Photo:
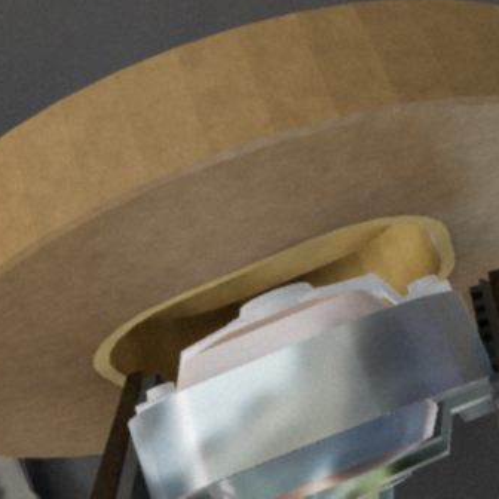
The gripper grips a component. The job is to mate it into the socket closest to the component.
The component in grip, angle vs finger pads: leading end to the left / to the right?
left

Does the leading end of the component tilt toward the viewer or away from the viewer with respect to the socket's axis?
toward

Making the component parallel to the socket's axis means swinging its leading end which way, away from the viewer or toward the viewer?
away

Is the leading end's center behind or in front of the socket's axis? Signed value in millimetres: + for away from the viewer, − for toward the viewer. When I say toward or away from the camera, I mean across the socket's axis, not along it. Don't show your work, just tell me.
-15.6

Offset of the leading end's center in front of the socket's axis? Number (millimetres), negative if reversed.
15.6

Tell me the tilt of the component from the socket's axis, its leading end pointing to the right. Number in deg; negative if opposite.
-1.1

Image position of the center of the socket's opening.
(281, 314)

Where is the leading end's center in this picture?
(274, 296)

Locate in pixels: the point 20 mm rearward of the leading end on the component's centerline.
(316, 406)

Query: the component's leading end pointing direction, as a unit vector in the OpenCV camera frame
[-0.34, -0.87, 0.36]

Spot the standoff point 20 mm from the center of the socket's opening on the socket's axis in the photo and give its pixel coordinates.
(317, 415)

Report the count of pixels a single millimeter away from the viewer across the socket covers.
1.7

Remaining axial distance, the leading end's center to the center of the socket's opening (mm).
1.6 mm

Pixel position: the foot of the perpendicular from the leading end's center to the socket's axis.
(284, 322)

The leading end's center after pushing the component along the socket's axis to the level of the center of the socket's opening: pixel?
(271, 288)
